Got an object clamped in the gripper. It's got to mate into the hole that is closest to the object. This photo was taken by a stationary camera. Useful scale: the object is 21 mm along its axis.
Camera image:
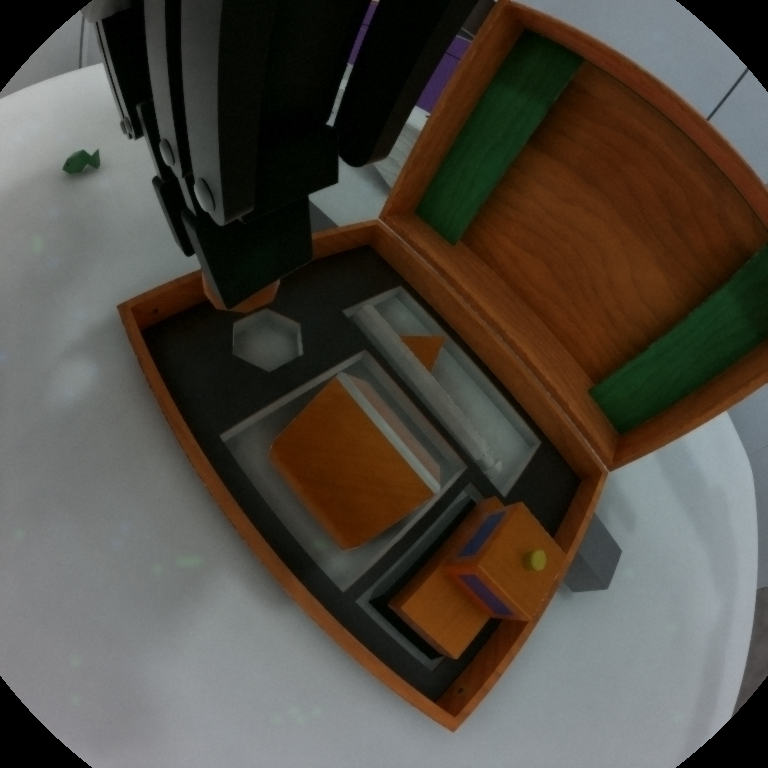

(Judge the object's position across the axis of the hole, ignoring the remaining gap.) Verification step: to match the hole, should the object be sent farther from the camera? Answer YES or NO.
YES

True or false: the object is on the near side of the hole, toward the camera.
True

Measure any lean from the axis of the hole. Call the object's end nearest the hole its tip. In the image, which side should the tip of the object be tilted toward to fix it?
Left

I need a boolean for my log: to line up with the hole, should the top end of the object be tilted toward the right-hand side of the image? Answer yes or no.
yes

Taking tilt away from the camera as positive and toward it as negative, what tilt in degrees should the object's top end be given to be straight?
-7°

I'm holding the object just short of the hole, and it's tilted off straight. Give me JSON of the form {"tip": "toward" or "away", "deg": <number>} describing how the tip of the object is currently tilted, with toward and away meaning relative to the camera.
{"tip": "toward", "deg": 7}

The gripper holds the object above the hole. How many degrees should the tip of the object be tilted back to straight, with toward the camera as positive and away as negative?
-7°

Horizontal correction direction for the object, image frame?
right

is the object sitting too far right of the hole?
no
